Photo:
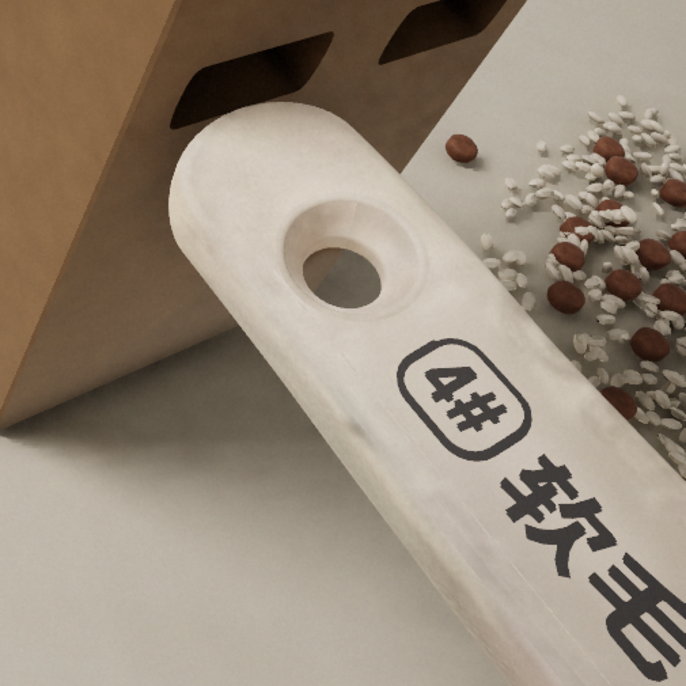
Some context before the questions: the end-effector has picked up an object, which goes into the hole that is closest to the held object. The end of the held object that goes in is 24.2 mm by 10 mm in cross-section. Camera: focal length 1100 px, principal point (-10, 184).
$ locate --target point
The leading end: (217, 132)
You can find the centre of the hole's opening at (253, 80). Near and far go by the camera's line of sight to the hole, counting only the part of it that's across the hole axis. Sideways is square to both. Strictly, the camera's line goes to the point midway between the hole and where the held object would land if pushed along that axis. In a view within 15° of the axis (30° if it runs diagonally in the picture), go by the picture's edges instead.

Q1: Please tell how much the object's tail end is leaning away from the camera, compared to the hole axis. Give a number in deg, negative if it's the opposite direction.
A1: -1
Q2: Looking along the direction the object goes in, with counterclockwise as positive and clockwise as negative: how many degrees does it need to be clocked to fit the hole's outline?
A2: -17°
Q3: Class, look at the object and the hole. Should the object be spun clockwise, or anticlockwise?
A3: clockwise
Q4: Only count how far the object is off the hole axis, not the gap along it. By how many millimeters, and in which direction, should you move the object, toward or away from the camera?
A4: 6 mm away from the camera
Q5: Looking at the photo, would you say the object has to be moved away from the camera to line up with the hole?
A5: Yes
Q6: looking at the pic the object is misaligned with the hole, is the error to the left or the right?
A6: to the left
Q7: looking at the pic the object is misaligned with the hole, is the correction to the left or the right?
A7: to the right
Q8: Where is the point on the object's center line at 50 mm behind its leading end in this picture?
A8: (518, 482)
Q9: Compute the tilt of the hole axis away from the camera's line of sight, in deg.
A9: 65°
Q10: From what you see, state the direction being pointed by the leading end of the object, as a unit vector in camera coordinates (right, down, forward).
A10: [-0.49, -0.71, 0.51]
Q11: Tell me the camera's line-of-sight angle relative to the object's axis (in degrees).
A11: 64°
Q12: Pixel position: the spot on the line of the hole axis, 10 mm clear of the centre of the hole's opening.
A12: (303, 134)
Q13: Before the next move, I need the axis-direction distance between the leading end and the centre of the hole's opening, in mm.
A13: 5 mm
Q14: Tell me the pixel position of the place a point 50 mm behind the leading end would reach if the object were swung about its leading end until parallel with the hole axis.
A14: (520, 481)
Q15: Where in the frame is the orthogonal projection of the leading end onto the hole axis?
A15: (278, 108)
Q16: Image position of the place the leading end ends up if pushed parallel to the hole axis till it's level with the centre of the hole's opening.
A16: (191, 103)
